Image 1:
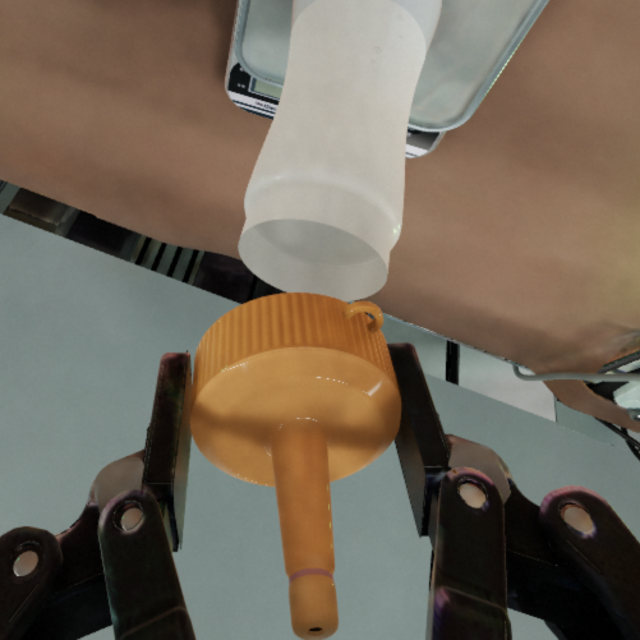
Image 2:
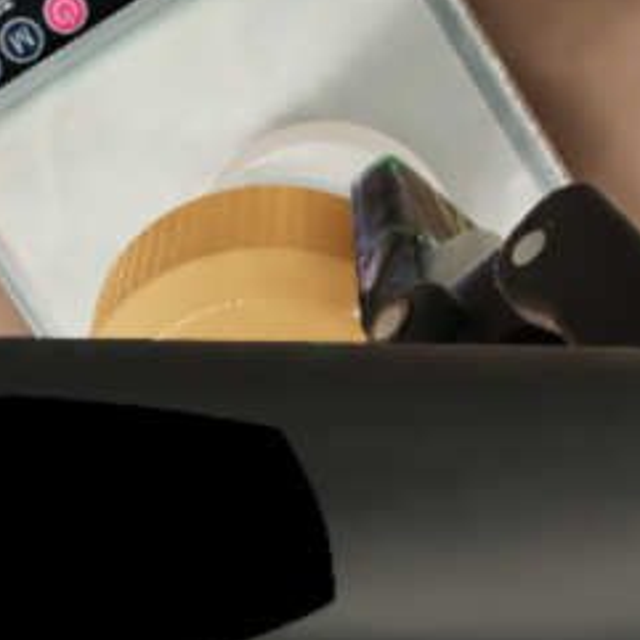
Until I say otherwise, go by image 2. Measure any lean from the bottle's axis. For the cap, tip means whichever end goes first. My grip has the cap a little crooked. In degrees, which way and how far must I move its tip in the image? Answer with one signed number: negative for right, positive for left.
-2°
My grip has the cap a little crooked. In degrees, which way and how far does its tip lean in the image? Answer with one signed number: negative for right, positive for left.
2°
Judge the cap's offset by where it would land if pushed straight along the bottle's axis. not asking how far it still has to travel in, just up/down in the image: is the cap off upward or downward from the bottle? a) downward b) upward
a
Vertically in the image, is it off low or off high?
Low
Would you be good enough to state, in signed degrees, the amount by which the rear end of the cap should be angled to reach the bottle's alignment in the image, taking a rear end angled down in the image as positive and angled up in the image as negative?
-25°
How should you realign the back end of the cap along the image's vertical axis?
Tilt it up
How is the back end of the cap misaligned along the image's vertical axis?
Tilted down
